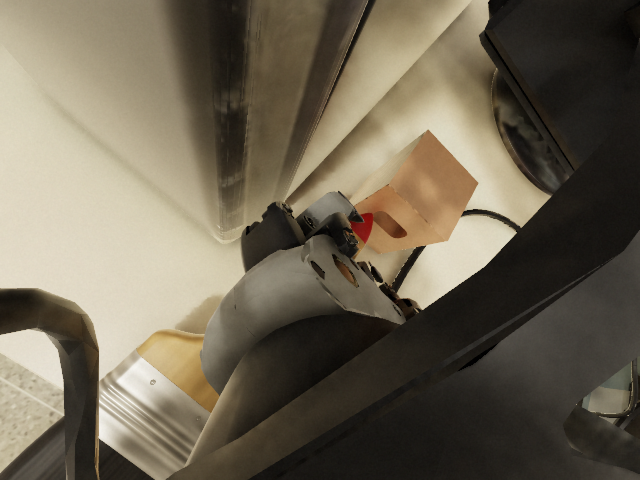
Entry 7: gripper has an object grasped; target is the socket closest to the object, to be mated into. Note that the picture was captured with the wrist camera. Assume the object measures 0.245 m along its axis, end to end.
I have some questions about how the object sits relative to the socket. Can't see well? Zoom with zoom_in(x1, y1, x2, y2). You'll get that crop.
zoom_in(300, 160, 430, 290)
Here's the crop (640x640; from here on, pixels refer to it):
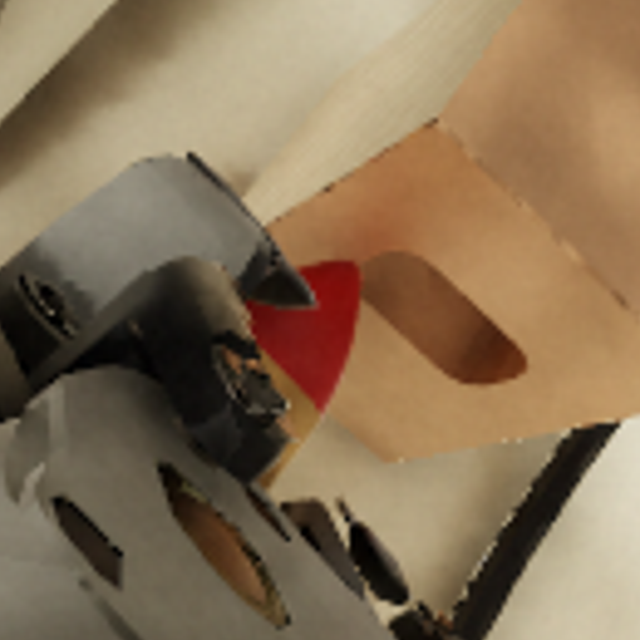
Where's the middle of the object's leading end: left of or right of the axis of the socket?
left
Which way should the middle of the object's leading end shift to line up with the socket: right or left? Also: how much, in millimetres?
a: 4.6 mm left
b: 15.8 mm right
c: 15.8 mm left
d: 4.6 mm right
b
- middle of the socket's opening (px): x=436, y=321
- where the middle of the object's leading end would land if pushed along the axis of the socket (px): x=354, y=261
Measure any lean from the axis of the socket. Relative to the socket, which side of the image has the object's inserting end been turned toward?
Right
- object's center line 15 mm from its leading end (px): x=296, y=329
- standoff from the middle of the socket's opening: 0.9 mm
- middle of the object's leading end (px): x=351, y=265
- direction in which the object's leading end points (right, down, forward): [0.64, -0.69, 0.33]
